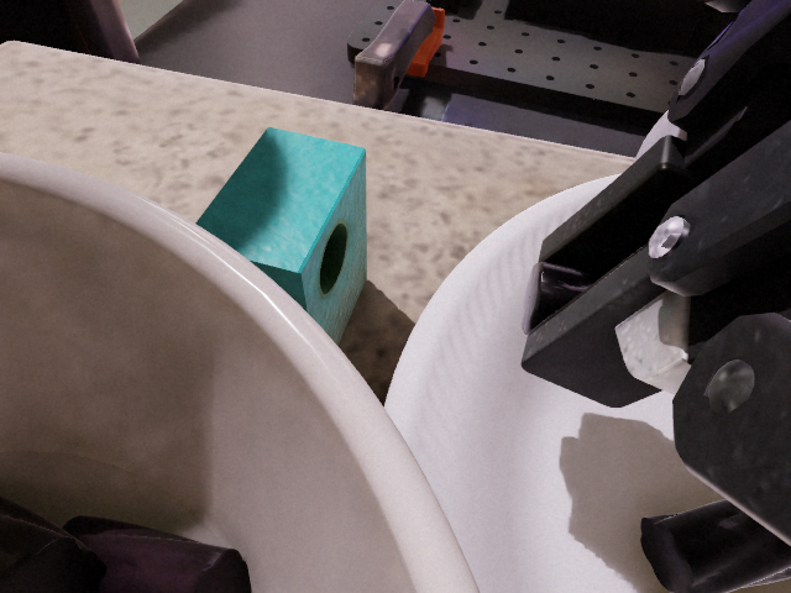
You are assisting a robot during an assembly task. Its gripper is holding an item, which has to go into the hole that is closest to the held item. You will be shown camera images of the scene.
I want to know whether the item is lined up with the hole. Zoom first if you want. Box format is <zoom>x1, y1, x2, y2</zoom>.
<zoom>180, 0, 620, 440</zoom>
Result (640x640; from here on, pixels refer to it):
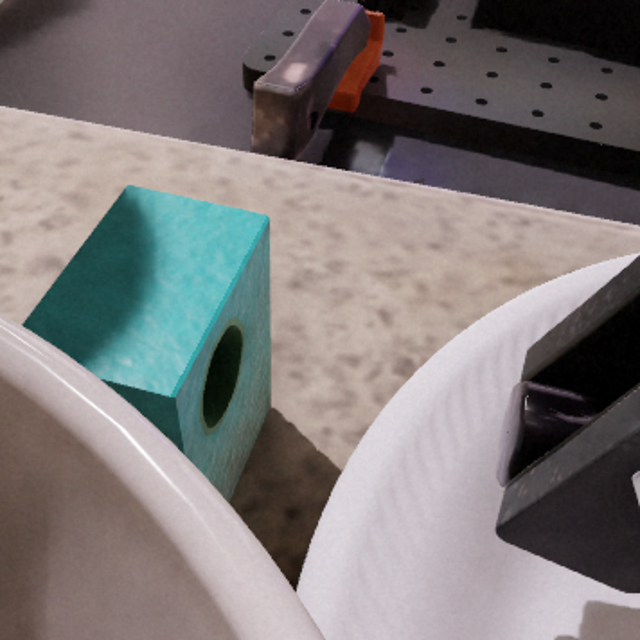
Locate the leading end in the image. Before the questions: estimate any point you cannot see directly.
(503, 430)
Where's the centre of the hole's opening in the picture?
(223, 377)
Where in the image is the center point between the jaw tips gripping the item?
(581, 461)
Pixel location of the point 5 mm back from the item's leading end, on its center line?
(540, 440)
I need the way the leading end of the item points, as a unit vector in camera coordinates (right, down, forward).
[-0.96, -0.27, 0.12]
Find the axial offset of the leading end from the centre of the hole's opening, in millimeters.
42.6
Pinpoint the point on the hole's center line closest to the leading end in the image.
(492, 445)
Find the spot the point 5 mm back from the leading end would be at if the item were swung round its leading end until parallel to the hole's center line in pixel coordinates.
(540, 440)
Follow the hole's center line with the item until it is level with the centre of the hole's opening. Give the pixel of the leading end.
(209, 357)
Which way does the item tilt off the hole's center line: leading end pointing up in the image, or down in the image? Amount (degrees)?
1° up
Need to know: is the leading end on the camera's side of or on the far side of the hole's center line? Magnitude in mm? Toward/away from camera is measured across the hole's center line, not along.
9.4 mm to the camera's side
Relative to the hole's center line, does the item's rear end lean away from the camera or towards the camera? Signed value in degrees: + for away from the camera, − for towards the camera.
1
